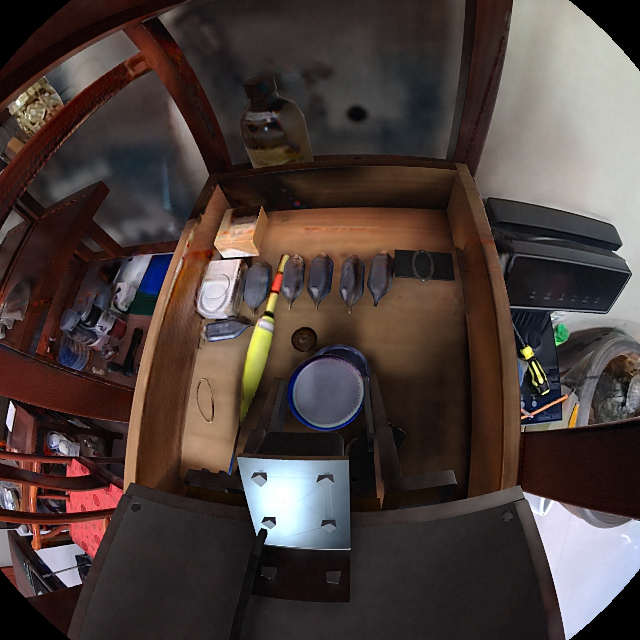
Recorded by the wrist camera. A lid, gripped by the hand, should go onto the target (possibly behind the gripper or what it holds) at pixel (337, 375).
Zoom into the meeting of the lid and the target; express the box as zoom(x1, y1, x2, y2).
zoom(260, 320, 430, 490)
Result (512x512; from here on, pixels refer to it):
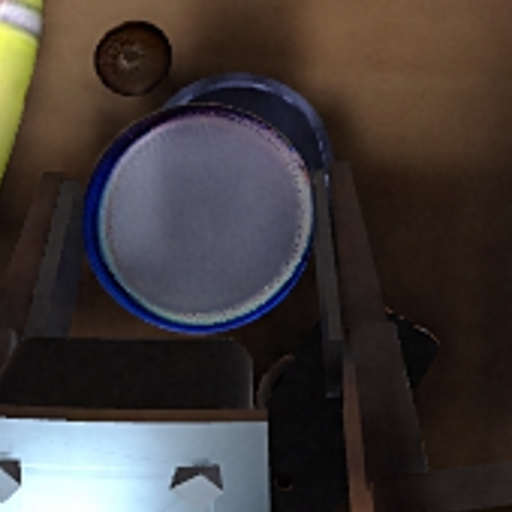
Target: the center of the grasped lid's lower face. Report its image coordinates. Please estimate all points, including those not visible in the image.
(199, 219)
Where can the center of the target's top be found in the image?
(234, 166)
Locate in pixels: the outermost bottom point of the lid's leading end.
(198, 333)
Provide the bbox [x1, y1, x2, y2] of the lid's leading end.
[86, 111, 314, 333]
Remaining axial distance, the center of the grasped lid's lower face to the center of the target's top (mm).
Unclear when looking along the axis: roughly 15 to 36 mm. A look from the side would help.
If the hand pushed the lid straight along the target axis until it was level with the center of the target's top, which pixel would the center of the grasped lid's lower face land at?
(210, 230)
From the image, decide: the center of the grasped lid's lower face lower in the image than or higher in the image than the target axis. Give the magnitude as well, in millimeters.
Lower, 14.4 mm
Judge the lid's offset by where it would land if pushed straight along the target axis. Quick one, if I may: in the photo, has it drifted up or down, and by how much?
Down, 14.4 mm
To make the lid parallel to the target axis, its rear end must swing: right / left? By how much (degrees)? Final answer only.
Left, 2.1°
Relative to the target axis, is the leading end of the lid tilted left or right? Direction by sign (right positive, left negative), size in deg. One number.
-2.1
